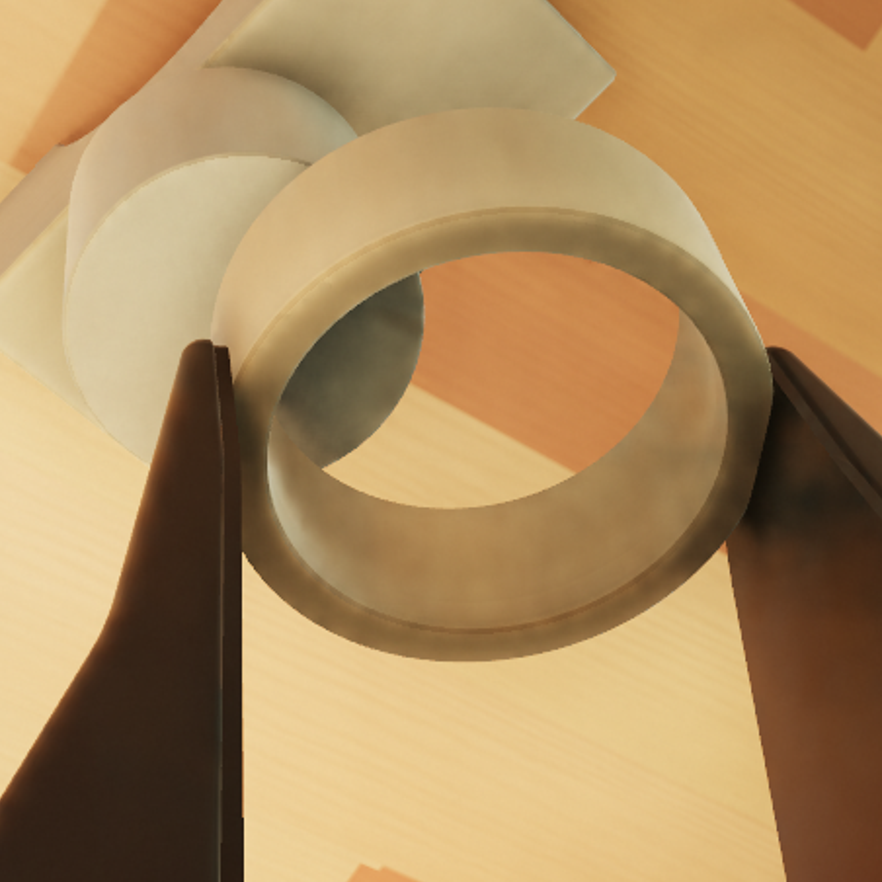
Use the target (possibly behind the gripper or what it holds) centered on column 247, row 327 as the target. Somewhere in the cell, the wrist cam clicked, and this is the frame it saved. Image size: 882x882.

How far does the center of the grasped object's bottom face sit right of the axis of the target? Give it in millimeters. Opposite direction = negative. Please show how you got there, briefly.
Leading end at (471, 339), target at (247, 327)
Gap along the axis ≈ 7.0 mm
Pushed straight on, it lands at (456, 307)
Its miss has a component of 204.9 px right
Scale that way ≈ 12.46 px/mm
Offset = 204.9 / 12.46 = 16.4 mm
So: 16.4
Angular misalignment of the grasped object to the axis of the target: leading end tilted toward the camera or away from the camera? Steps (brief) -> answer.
If it were straight, the grasped object would be seen about 24° from end-on
It's seen about 34° from end-on
Its tail end leans 34 - 24 = 10° away from the camera, so its leading end points toward the camera
So: Toward
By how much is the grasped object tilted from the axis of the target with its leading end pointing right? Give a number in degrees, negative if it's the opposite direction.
4
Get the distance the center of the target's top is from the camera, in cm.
15.0 cm
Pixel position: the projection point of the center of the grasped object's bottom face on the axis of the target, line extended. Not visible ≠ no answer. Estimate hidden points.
(253, 360)
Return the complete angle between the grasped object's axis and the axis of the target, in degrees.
11 degrees
